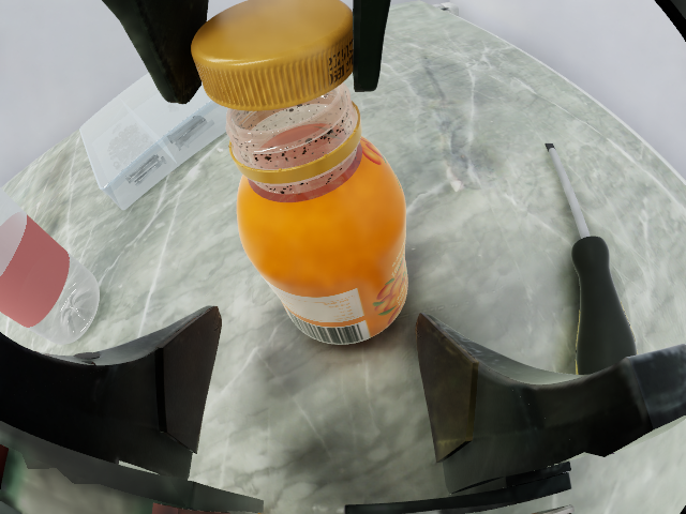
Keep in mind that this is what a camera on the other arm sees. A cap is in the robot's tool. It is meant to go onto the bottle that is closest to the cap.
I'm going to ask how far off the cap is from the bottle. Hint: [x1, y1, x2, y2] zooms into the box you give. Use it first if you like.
[130, 0, 400, 270]
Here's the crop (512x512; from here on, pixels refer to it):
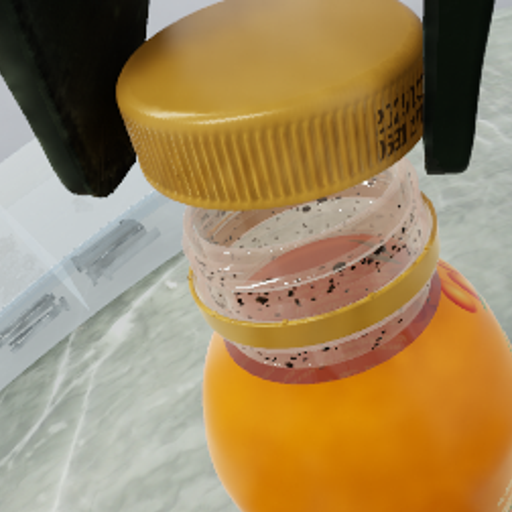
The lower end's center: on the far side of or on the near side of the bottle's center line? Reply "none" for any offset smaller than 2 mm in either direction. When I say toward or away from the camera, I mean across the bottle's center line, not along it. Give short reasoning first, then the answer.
Lower end at (281, 117), bottle at (291, 183)
Gap along the axis ≈ 11.2 mm
Pushed straight on, it lands at (302, 183)
Its miss has a component of 3.4 px to the near side
Scale that way ≈ 3.08 px/mm
Offset = 3.4 / 3.08 = 1.1 mm
So: none
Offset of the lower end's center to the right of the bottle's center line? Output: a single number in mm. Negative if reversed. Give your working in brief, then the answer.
Lower end at (281, 117), bottle at (291, 183)
Gap along the axis ≈ 11.2 mm
Pushed straight on, it lands at (302, 183)
Its miss has a component of 10.4 px right
Scale that way ≈ 6.86 px/mm
Offset = 10.4 / 6.86 = 1.5 mm
So: 1.5
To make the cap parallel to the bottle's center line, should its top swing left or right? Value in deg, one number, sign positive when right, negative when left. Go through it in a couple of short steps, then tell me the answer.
Lower end at (281, 117)
10 mm back along its center line: (269, 56)
If it were straight, that would be at (262, 53)
The difference has a component of 6.0 px right
At about 7.87 px/mm, that's 6.0 / 7.87 = 0.8 mm
Its top leans asin(0.8 / 10) = 5° that way, so its lower end points left
So: -5
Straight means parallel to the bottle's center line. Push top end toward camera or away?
away
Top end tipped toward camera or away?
toward
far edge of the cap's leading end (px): (264, 58)
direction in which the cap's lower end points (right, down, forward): [0.04, 0.42, 0.90]
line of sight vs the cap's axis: 59°
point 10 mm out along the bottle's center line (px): (272, 125)
